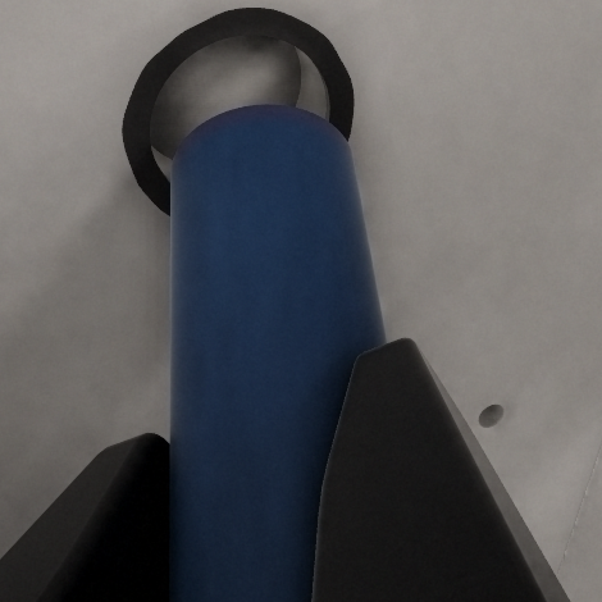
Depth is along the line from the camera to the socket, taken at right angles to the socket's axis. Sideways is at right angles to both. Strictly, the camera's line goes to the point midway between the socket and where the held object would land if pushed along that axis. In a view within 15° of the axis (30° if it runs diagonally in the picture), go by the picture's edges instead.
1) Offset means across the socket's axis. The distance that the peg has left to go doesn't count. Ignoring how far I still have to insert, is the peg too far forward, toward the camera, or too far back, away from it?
It's too far back.
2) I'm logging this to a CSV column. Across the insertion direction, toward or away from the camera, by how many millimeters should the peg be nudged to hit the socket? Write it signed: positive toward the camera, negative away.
1.7
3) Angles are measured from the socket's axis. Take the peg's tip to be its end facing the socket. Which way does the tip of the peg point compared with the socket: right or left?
Right
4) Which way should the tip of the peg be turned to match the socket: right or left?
Left
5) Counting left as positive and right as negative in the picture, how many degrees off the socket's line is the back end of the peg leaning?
19°
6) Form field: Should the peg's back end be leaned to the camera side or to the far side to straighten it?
The back end should be leaned 7° to the camera side.
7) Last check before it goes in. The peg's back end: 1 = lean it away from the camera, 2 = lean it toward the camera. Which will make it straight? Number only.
2
